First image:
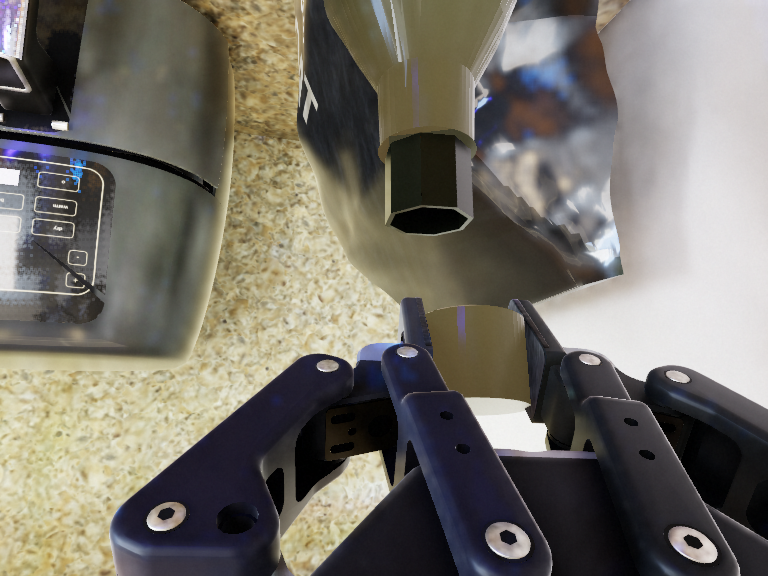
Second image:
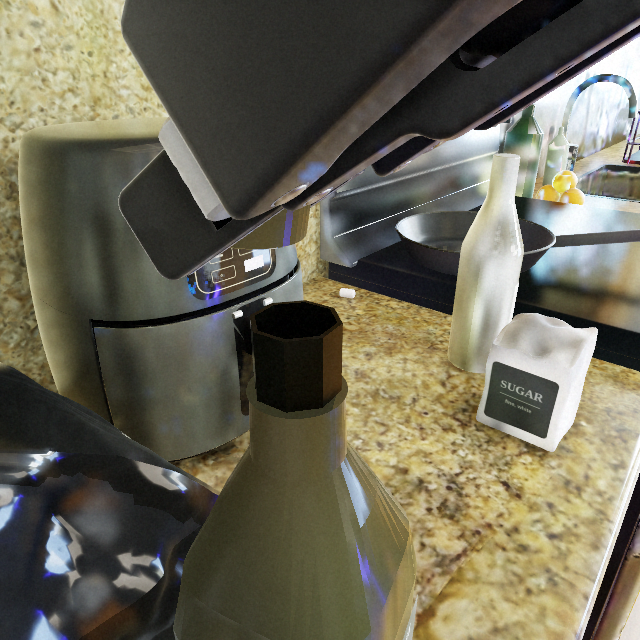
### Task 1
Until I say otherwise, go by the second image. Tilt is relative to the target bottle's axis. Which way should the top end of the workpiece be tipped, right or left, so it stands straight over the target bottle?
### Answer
It should be tipped left.
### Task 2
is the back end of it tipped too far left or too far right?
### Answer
right
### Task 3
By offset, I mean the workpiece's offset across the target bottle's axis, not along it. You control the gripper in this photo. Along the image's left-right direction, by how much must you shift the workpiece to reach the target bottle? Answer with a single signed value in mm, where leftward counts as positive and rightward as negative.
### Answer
-12.9 mm
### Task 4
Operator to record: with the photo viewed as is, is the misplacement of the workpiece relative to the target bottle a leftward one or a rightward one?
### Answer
Leftward
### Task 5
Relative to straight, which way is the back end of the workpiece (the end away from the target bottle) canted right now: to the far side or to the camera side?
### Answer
Camera side
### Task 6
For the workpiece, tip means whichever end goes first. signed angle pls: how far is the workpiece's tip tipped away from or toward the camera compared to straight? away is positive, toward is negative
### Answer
+3°
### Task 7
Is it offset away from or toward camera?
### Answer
Toward
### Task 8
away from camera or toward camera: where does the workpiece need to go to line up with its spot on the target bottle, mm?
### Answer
away from camera, 7.0 mm
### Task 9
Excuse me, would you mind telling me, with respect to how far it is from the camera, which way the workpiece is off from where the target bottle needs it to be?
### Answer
Too near the camera
